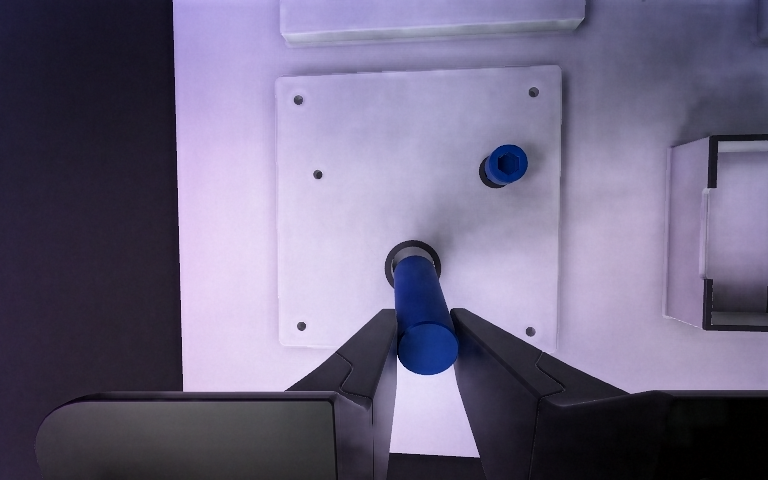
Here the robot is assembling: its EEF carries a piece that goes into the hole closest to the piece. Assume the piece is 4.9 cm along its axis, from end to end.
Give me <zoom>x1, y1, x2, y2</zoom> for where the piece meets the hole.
<zoom>330, 220, 470, 360</zoom>
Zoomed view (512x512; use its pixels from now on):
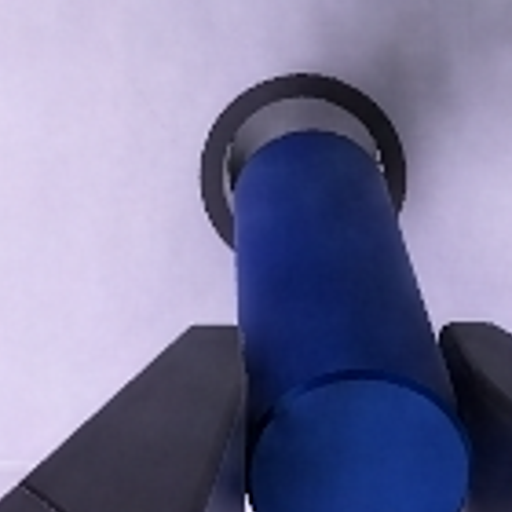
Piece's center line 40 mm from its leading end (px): (346, 405)
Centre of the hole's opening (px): (302, 176)
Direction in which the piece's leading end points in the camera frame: [0.01, -0.30, 0.95]
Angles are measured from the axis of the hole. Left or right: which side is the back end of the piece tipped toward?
Right
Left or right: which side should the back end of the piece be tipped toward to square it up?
Left
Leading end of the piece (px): (309, 200)
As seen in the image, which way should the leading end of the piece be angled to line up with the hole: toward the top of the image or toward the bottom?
bottom
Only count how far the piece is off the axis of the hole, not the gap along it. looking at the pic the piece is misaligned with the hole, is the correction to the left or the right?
to the left
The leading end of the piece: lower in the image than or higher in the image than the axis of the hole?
Lower
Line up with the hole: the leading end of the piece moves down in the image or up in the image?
Up
